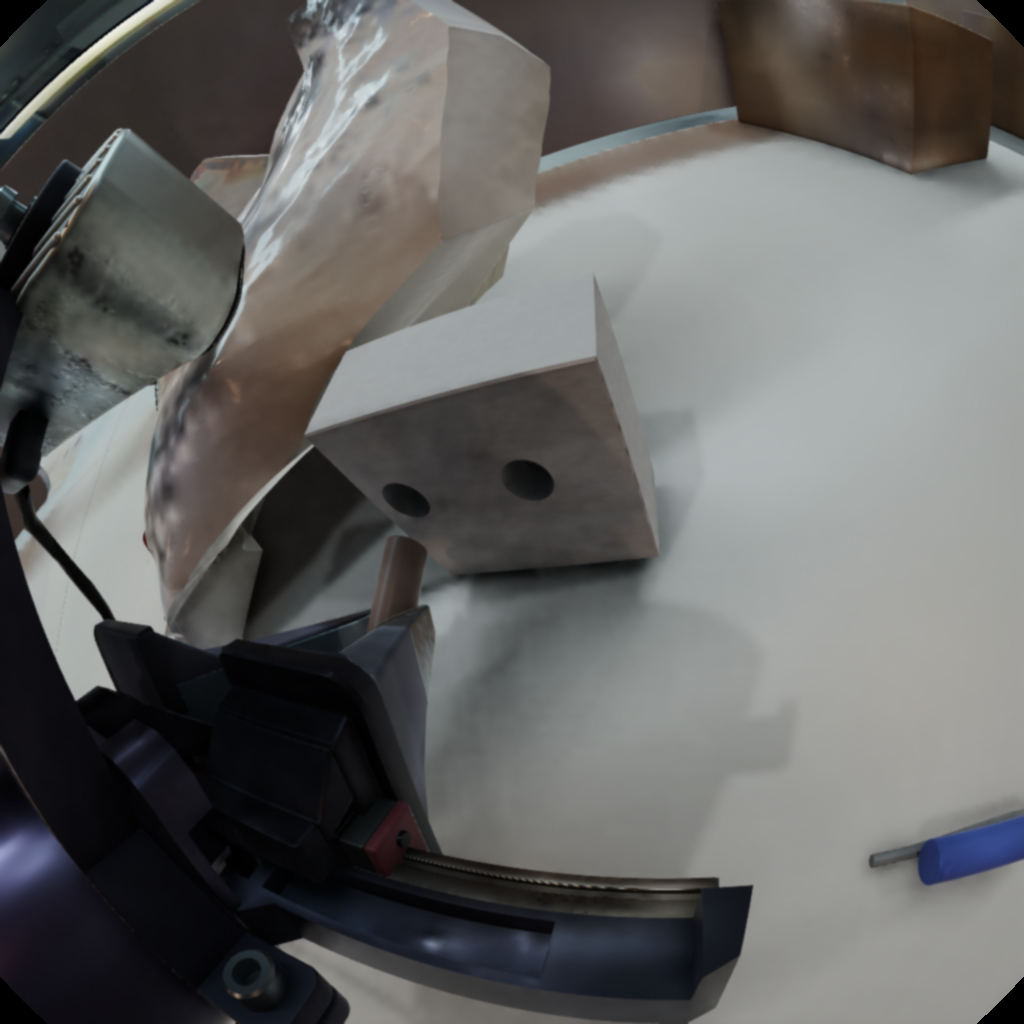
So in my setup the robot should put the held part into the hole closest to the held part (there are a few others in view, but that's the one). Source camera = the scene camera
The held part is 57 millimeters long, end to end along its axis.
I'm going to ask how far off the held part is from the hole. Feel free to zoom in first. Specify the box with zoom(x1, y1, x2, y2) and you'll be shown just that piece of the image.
zoom(310, 420, 520, 630)
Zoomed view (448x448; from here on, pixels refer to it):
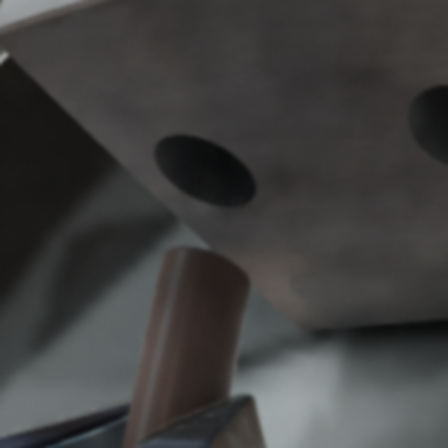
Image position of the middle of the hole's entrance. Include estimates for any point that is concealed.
(205, 172)
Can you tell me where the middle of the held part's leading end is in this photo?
(207, 268)
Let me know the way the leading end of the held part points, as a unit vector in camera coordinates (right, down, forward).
[0.09, -0.88, 0.47]
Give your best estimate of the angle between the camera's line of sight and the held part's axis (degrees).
67.8
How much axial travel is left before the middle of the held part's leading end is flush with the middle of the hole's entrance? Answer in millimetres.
10 mm
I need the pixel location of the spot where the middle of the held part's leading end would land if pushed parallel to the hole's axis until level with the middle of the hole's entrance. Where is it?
(221, 212)
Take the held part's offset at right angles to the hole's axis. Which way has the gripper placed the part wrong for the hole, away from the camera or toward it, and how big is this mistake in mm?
Away from the camera, 10 mm.
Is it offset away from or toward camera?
Away
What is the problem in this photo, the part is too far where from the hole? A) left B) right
B
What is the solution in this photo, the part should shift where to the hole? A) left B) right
A
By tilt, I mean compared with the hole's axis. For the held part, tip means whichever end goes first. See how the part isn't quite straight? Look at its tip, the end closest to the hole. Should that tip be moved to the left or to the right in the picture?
Right
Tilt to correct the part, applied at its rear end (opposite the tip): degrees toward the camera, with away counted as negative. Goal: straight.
3.7°
